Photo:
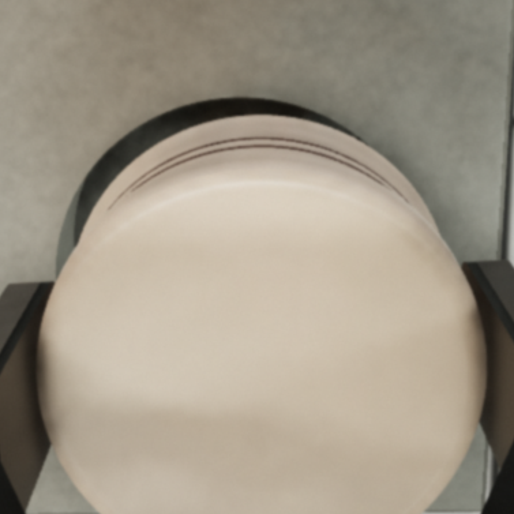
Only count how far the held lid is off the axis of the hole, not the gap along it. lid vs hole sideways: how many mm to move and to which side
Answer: 3.4 mm, left
